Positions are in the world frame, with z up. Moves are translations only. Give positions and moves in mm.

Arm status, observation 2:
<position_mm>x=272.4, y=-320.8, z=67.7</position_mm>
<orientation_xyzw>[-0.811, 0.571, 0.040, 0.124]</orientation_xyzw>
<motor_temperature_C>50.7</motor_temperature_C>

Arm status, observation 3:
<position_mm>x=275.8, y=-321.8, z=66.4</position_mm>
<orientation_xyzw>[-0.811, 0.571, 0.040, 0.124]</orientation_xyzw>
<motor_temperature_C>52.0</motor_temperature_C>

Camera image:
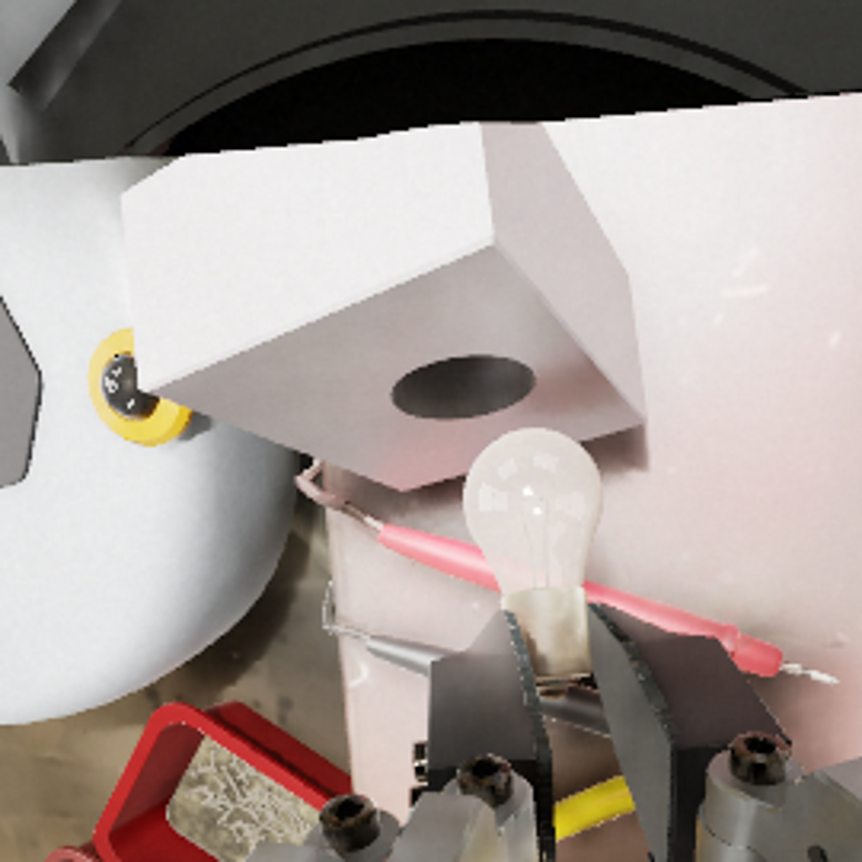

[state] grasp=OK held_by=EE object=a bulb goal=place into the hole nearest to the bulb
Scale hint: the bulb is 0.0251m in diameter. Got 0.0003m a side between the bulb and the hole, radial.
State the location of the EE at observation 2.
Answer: x=272.4, y=-320.8, z=67.7
